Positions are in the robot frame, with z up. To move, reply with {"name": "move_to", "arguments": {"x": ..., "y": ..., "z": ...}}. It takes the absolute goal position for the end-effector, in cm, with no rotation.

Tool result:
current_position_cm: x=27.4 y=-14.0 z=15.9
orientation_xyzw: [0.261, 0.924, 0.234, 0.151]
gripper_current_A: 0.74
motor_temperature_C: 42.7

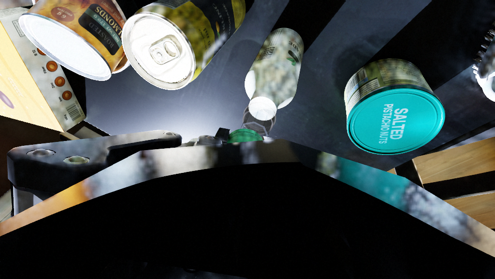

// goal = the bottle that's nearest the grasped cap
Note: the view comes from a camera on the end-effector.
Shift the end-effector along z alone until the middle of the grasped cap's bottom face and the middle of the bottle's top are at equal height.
{"name": "move_to", "arguments": {"x": 27.4, "y": -14.0, "z": 14.7}}
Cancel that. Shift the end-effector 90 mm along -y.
{"name": "move_to", "arguments": {"x": 27.4, "y": -23.0, "z": 15.9}}
